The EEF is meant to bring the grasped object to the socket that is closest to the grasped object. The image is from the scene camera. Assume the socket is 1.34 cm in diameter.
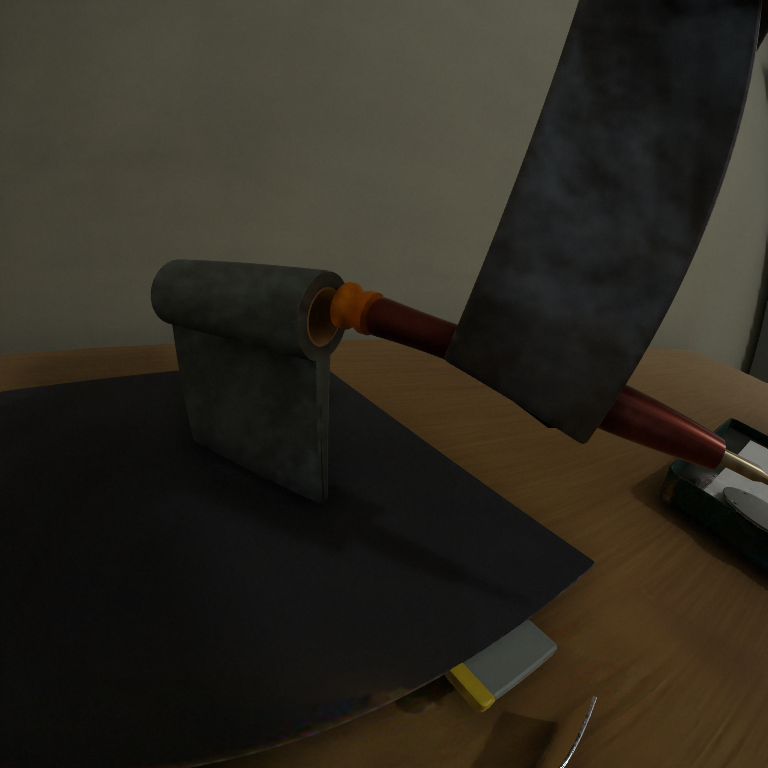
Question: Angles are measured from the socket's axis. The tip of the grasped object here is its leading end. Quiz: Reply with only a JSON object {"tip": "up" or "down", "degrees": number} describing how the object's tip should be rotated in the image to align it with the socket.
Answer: {"tip": "down", "degrees": 7}

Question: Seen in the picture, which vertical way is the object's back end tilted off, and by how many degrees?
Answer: Down, 7°
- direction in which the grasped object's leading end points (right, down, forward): [-0.83, -0.37, 0.42]

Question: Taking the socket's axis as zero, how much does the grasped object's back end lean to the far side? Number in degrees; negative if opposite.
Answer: -4

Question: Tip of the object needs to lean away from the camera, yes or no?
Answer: No
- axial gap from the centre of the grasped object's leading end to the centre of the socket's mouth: 0.002 m
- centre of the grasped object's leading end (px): (343, 304)
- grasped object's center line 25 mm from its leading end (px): (435, 336)
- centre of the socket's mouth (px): (325, 316)
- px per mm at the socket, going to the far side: 2.3
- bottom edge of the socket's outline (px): (320, 344)
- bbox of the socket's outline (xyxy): [308, 289, 340, 344]
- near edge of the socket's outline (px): (309, 314)
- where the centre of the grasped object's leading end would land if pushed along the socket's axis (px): (336, 302)
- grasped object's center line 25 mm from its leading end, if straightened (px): (441, 322)

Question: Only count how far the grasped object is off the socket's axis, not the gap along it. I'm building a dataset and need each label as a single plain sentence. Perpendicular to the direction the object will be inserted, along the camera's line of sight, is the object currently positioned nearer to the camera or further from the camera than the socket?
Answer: It is positioned further from the camera.

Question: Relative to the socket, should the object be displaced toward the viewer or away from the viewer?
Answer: Toward the viewer
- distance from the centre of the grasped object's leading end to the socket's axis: 0.005 m
